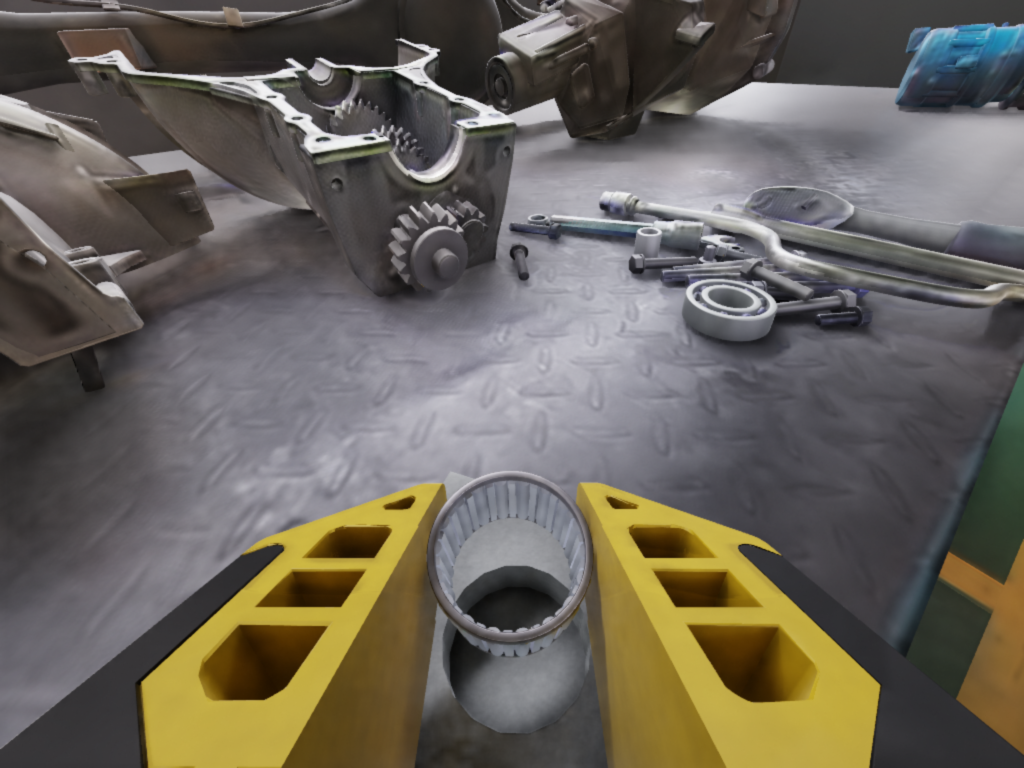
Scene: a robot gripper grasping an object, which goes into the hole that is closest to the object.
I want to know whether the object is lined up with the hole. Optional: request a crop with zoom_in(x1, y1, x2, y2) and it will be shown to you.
zoom_in(290, 328, 730, 768)
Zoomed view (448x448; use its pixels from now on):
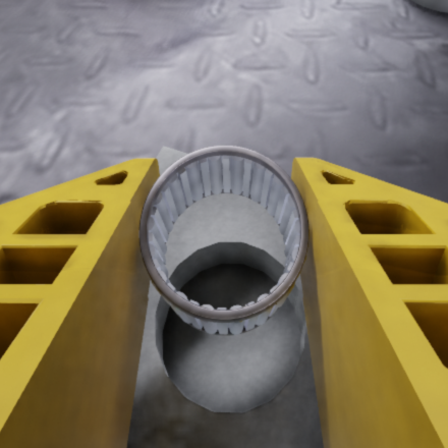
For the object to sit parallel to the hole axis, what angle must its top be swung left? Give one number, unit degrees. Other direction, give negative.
0.2
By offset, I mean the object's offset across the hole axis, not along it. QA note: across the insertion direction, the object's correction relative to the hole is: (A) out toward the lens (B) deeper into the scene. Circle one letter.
A
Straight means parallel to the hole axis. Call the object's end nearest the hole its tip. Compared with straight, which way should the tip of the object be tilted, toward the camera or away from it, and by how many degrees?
Toward the camera, 9.7°
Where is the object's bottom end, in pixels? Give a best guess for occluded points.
(225, 254)
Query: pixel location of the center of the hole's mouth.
(229, 315)
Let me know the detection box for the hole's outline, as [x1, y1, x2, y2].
[155, 241, 305, 412]
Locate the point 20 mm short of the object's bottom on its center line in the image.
(224, 225)
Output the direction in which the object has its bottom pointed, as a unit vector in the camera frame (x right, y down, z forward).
[0.02, 0.64, 0.77]
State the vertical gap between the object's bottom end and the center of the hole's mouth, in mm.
16.2 mm
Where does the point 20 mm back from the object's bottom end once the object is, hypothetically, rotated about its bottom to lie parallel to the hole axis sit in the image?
(222, 208)
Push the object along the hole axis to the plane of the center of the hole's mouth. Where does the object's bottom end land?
(227, 282)
